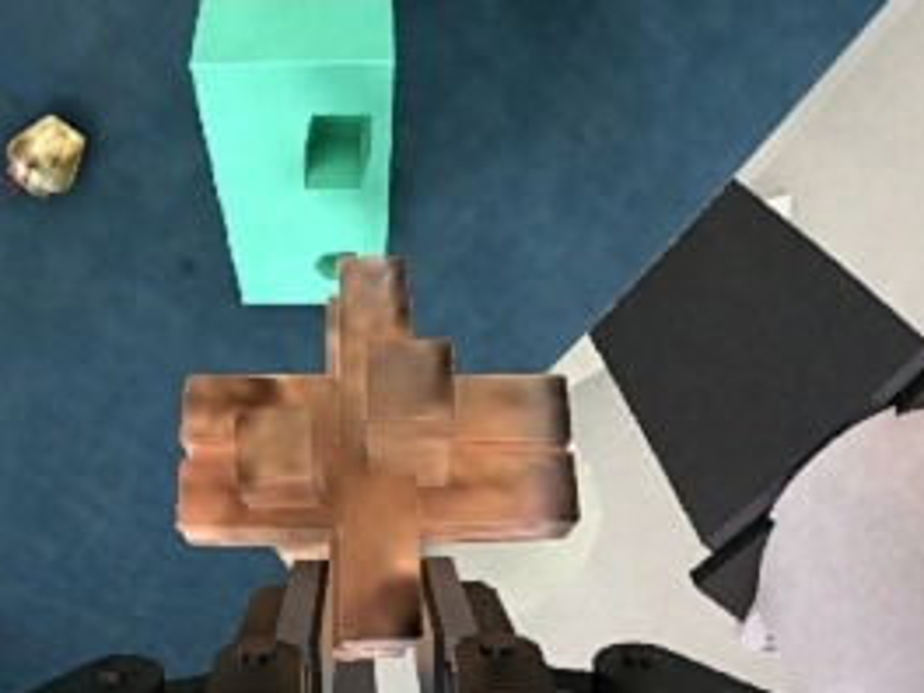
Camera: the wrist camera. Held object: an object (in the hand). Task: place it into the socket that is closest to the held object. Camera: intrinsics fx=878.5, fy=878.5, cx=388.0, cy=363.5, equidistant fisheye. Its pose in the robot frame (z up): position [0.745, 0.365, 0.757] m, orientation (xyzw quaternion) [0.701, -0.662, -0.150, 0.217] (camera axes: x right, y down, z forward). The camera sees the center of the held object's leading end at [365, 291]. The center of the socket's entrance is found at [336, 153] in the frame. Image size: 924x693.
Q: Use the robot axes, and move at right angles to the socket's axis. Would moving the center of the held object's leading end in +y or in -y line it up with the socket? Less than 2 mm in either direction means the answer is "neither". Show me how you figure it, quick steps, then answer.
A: Move right ≈ -6.6 mm, along [0.06, -1.00, 0.04]
Move away from the camera ≈ 9.8 mm, along [-0.83, -0.07, -0.56]
y: -6.6 × -1.0 + 9.8 × -0.07 = 5.9 mm
=> +y
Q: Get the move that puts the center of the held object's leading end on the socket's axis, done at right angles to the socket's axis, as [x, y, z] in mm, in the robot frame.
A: [-8.5, 5.9, -5.7]
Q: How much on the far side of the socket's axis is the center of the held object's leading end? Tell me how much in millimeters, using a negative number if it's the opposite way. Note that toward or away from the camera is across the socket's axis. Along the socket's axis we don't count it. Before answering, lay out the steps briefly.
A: Leading end at [365, 291], socket at [336, 153]
Gap along the axis ≈ 44.9 mm
Pushed straight in, it lands at [364, 127]
Its miss has a component of 26.3 px towards the camera
Scale that way ≈ 2.68 px/mm
Offset = 26.3 / 2.68 = 9.8 mm
=> -9.8
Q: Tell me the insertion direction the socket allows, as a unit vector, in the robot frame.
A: [0.56, 0.00, -0.83]
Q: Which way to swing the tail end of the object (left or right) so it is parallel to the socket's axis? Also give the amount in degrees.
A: 0°
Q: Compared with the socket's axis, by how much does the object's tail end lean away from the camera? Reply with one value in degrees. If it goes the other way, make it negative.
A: 0
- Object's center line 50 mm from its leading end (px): [369, 526]
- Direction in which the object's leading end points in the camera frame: [-0.02, -0.90, 0.44]
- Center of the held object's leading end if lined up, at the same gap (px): [334, 314]
